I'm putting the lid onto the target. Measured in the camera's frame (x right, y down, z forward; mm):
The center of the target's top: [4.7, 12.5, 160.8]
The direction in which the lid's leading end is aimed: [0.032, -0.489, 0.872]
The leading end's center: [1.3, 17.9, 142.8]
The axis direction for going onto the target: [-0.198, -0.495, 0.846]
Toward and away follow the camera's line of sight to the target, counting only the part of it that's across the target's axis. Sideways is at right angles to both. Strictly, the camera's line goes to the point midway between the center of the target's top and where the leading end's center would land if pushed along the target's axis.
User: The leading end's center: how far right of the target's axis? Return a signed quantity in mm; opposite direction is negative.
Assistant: -5
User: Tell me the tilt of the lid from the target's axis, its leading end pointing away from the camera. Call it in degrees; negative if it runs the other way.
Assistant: +5
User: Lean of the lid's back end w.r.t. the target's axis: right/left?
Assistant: Left
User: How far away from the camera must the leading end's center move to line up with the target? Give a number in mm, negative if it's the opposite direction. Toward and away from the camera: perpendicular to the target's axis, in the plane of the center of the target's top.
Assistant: +6
